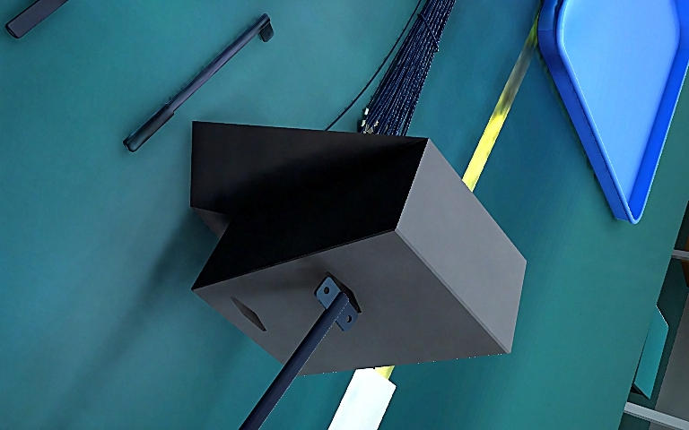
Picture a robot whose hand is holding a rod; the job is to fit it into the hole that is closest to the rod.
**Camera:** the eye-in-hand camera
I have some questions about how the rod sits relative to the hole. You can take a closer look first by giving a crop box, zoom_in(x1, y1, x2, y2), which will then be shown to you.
zoom_in(180, 140, 470, 430)
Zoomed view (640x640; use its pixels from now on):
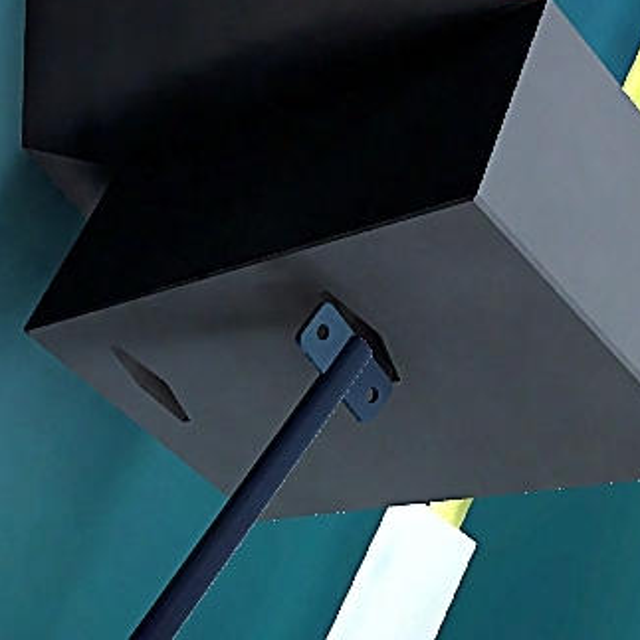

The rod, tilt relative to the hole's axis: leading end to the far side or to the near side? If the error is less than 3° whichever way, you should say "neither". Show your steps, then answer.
If it were straight, the rod would be seen about 59° from end-on
It's seen about 66° from end-on
Its back end leans 66 - 59 = 7° to the far side, so its leading end points to the near side
Final answer: near side

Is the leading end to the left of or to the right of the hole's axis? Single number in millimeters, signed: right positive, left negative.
0.2

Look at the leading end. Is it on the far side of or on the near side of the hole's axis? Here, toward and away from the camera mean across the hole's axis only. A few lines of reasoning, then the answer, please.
Leading end at (361, 343), hole at (362, 337)
Gap along the axis ≈ 5.4 mm
Pushed straight in, it lands at (373, 312)
Its miss has a component of 27.1 px to the near side
Scale that way ≈ 3.74 px/mm
Offset = 27.1 / 3.74 = 7.2 mm
Final answer: near side

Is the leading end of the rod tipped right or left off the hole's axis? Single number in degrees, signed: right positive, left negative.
13

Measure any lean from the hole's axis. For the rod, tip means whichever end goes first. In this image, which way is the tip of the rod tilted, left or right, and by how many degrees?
Right, 13 degrees
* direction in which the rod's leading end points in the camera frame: [0.53, -0.69, 0.50]
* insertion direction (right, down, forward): [0.32, -0.72, 0.62]
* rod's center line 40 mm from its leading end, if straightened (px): (255, 610)
